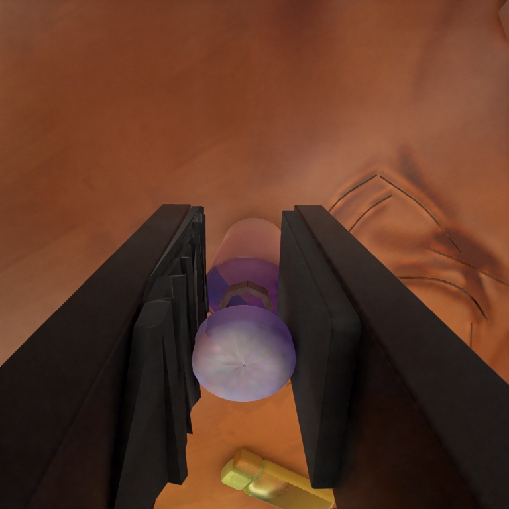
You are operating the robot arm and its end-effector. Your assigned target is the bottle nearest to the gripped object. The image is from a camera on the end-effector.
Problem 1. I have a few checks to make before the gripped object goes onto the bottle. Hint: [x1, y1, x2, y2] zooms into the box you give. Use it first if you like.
[160, 230, 370, 440]
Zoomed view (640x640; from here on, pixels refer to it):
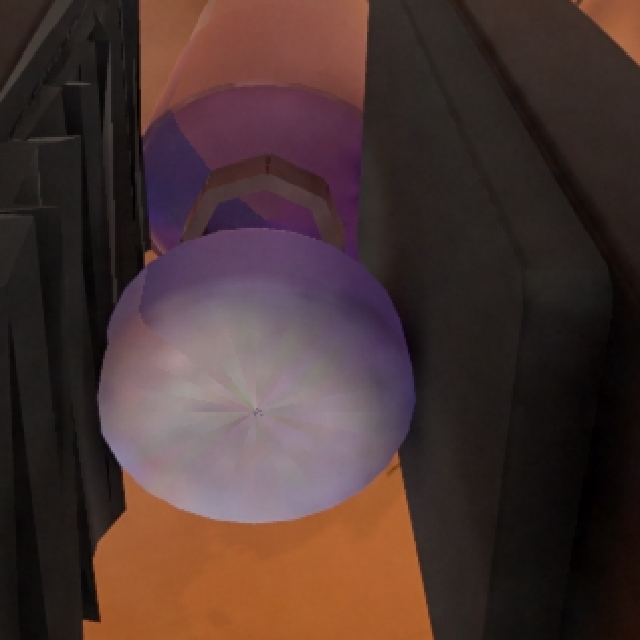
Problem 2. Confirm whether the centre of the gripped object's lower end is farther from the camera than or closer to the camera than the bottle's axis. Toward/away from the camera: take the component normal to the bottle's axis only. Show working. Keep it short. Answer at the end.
Leading end at [255, 339], bottle at [262, 247]
Gap along the axis ≈ 21.0 mm
Pushed straight on, it lands at [276, 186]
Its miss has a component of 62.5 px closer to the camera
Scale that way ≈ 10.84 px/mm
Offset = 62.5 / 10.84 = 5.8 mm
Answer: closer
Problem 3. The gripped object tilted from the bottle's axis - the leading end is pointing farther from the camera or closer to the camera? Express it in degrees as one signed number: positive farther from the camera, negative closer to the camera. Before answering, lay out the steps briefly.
Leading end at [255, 339]
10 mm back along its center line: [257, 442]
If it were straight, that would be at [240, 452]
The difference has a component of 11.8 px closer to the camera
At about 15.5 px/mm, that's 11.8 / 15.5 = 0.8 mm
Its rear end leans asin(0.8 / 10) = 5° that way, so its leading end points farther from the camera
Answer: 5
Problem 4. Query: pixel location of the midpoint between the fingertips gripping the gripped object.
[253, 101]
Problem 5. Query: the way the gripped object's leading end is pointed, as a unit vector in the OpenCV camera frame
[-0.04, -0.28, 0.96]
